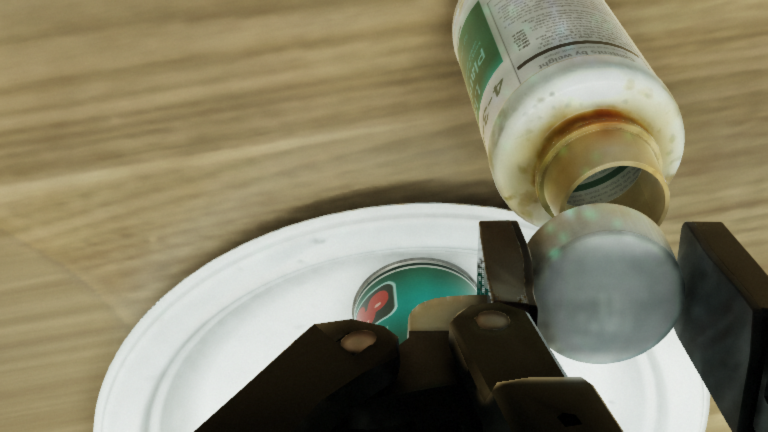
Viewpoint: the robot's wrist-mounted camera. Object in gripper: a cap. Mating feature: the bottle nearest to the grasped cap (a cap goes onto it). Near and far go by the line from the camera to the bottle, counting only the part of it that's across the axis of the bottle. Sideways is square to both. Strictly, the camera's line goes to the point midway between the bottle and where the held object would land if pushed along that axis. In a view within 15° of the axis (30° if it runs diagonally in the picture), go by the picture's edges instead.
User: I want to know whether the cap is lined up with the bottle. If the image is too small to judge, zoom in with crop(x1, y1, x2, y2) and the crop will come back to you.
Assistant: crop(350, 52, 730, 432)
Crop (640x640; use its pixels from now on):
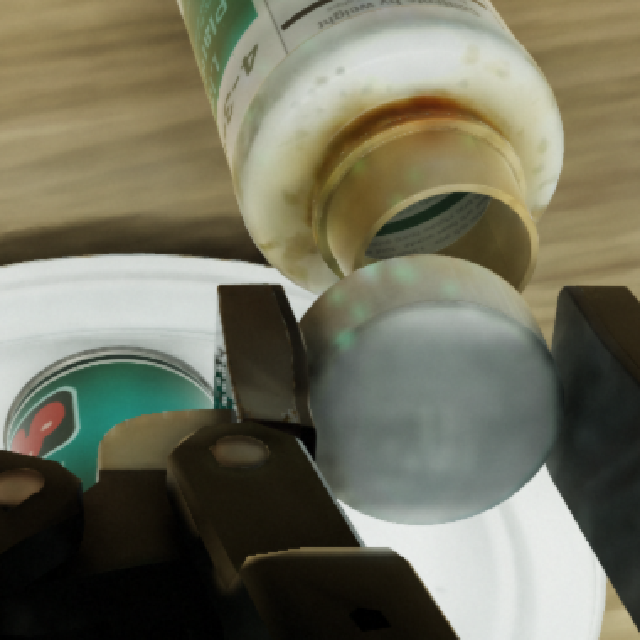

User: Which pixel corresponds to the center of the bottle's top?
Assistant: (446, 264)

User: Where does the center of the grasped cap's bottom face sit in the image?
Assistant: (411, 367)

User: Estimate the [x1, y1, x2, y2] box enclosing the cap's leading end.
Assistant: [282, 251, 541, 476]

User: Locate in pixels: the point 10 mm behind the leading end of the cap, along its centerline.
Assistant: (430, 415)

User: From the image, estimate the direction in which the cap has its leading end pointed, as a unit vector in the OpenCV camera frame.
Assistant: [0.02, -0.43, 0.90]

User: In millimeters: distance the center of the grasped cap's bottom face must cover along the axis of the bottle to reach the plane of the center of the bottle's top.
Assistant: 18.1 mm

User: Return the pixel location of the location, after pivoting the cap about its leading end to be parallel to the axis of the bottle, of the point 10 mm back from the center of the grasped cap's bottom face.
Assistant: (435, 427)

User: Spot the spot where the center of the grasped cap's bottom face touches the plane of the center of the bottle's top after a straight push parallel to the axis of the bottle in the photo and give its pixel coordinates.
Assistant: (372, 272)

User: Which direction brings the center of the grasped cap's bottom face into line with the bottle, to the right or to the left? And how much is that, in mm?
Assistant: 8.2 mm right

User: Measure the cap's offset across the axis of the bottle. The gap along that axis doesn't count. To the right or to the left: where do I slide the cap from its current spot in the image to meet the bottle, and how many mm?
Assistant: To the right, 8.2 mm

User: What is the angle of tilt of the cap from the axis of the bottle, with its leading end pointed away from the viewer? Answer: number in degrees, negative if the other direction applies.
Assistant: 10
